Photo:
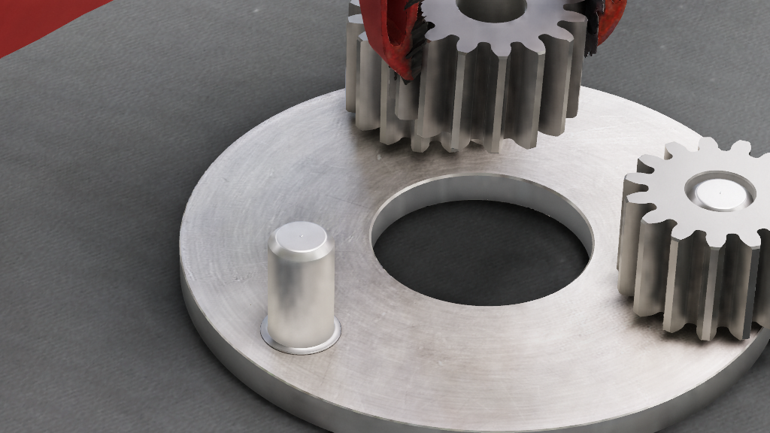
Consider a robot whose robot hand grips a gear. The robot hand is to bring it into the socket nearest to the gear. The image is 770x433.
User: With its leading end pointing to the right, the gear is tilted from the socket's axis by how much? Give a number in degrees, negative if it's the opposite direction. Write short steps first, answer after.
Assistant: Leading end at (483,99)
20 mm back along its center line: (489,24)
If it were straight, that would be at (487,23)
The difference has a component of 2.7 px to the right
At about 4.57 px/mm, that's 2.7 / 4.57 = 0.6 mm
Its upper end leans asin(0.6 / 20) = 2° that way, so its leading end points to the left
=> -2

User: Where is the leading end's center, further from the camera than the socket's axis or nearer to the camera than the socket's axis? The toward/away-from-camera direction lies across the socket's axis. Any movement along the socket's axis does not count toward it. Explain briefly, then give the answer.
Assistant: Leading end at (483,99), socket at (482,237)
Gap along the axis ≈ 33.5 mm
Pushed straight in, it lands at (477,221)
Its miss has a component of 16.1 px further from the camera
Scale that way ≈ 2.58 px/mm
Offset = 16.1 / 2.58 = 6.2 mm
=> further

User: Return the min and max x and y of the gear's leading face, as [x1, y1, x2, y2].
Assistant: [388, 47, 577, 154]

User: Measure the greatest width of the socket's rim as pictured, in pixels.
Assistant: 221 px

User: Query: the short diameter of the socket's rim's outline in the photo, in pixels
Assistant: 130 px

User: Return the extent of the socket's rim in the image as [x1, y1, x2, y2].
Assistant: [371, 174, 592, 304]

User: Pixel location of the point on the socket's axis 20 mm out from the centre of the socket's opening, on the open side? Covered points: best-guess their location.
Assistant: (485,165)

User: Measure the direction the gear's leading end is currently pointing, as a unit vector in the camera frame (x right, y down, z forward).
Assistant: [-0.05, 0.80, 0.59]
